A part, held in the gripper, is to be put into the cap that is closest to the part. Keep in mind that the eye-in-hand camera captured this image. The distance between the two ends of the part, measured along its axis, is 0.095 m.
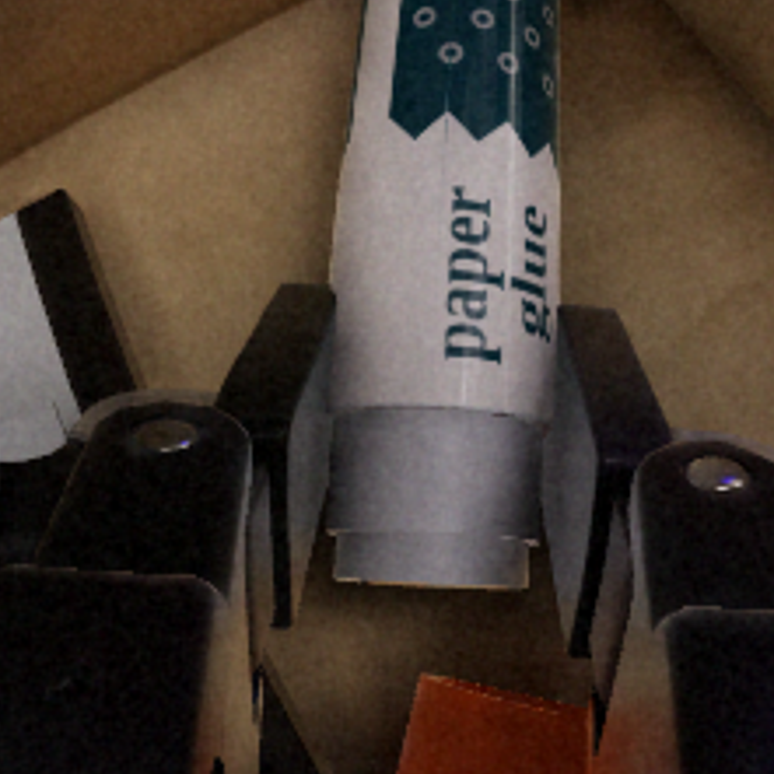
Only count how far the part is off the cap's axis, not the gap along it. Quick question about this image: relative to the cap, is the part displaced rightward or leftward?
It's displaced leftward.
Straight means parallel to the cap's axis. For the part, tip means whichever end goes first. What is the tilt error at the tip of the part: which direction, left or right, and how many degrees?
Right, 13°
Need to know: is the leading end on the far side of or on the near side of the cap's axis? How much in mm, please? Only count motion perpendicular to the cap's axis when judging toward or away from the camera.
Hard to tell from this view: somewhere between 2.0 mm to the near side and 17.0 mm to the far side. A closer look or another angle would help.
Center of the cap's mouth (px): [550, 705]
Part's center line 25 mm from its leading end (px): [440, 363]
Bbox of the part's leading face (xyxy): [333, 578, 528, 589]
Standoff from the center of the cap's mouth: 9.7 mm
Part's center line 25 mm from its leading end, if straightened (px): [488, 372]
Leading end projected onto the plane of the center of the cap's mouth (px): [407, 669]
